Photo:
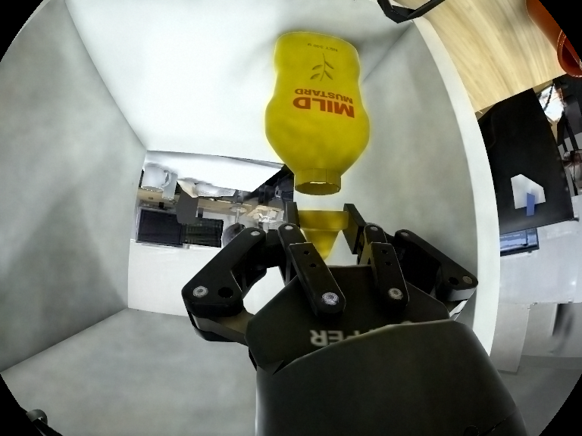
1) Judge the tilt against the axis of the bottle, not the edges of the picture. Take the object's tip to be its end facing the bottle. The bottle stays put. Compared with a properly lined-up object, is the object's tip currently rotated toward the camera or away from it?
The tip is rotated 11° toward the camera.
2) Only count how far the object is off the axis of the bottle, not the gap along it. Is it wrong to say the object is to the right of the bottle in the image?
No
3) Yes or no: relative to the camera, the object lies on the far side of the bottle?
Yes
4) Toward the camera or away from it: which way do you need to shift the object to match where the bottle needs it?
Toward
